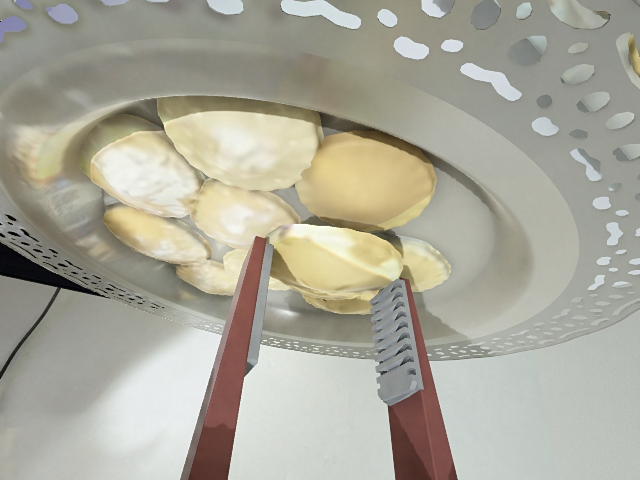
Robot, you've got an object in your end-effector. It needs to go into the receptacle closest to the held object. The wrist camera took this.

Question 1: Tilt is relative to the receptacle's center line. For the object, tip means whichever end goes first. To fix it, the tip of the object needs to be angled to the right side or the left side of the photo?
It needs to be angled to the right side.
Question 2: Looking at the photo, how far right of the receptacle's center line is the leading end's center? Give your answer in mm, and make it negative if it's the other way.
+18
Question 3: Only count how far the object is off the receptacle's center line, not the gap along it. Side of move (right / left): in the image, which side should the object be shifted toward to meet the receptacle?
Left
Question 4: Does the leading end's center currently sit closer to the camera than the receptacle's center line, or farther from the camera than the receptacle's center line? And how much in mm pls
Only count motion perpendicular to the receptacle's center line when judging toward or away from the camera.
44 mm closer
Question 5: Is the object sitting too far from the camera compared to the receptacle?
No
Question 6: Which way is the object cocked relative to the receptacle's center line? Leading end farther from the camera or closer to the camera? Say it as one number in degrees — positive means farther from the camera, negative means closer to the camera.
+2
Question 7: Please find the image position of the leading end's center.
(332, 261)
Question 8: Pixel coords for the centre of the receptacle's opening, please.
(286, 284)
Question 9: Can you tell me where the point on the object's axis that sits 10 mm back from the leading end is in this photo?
(331, 285)
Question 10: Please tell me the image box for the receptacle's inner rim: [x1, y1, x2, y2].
[42, 98, 530, 343]
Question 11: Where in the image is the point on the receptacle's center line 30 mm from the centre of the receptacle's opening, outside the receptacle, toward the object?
(272, 343)
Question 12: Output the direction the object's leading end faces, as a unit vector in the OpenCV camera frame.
[0.08, -0.84, 0.53]
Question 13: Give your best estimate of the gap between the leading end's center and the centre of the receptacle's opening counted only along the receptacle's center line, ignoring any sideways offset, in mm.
4
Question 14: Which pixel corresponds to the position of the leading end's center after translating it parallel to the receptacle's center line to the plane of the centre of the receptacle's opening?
(334, 252)
